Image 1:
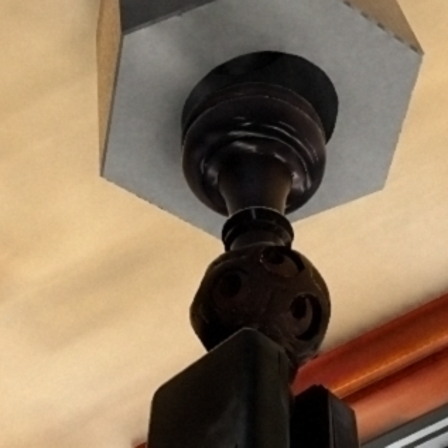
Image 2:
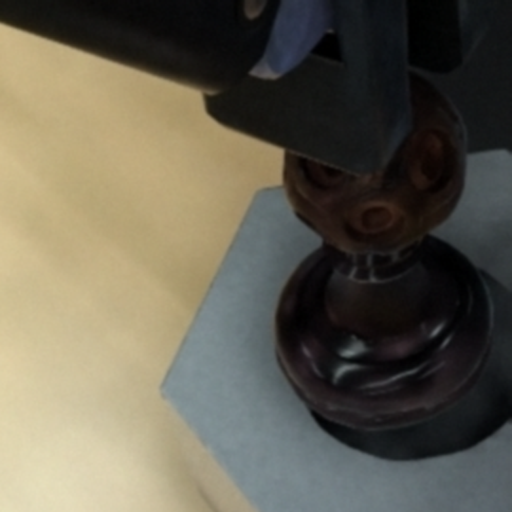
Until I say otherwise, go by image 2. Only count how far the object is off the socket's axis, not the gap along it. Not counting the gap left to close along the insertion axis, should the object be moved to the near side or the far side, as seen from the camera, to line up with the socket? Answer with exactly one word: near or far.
near
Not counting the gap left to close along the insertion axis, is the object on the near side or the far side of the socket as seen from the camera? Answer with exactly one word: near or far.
far
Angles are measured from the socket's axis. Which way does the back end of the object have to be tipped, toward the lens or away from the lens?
Toward the lens
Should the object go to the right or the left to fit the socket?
It should go to the right.
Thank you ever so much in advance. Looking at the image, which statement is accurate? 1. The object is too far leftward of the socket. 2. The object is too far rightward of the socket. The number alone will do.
1
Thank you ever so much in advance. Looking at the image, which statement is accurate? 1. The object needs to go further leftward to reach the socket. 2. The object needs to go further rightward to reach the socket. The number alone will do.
2
